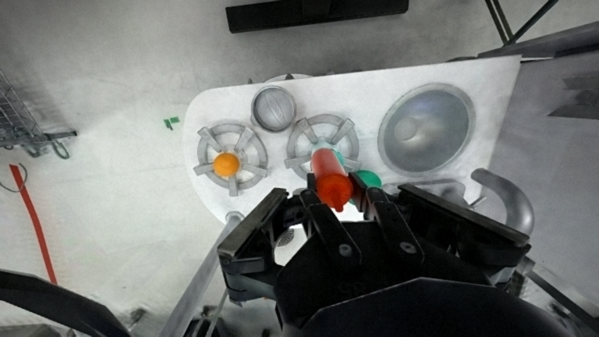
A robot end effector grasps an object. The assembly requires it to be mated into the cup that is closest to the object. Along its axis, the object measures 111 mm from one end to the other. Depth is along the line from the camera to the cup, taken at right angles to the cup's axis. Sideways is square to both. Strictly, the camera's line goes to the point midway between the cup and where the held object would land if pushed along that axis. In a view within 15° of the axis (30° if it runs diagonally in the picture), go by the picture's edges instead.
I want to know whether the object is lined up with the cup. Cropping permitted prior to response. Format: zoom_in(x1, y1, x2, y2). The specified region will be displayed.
zoom_in(260, 100, 380, 220)
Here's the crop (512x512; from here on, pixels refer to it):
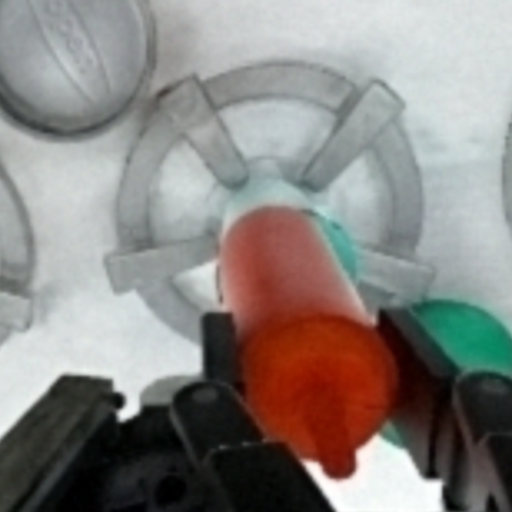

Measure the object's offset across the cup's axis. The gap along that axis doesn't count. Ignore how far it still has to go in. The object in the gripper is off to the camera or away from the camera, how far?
To the camera, 13.8 mm.

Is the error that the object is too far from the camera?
No

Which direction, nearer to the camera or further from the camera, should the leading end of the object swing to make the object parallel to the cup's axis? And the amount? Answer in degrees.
Further, 1°

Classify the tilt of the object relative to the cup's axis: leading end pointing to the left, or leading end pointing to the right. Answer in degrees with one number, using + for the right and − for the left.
0

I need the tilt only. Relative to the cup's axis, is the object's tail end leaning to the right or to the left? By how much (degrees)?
0°

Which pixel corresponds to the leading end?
[273, 257]

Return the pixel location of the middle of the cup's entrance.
[286, 277]

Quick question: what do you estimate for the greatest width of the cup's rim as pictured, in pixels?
137 px

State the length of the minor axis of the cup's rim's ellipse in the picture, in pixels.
125 px

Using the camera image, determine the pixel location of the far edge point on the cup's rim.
[306, 336]

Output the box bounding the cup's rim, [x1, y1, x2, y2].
[219, 212, 355, 338]

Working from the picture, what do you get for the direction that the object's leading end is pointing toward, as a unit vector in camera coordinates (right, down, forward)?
[0.03, -0.37, 0.93]

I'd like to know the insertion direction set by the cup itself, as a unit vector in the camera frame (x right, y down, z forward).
[0.03, -0.36, 0.93]

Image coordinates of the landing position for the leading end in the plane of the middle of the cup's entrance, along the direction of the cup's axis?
[268, 243]
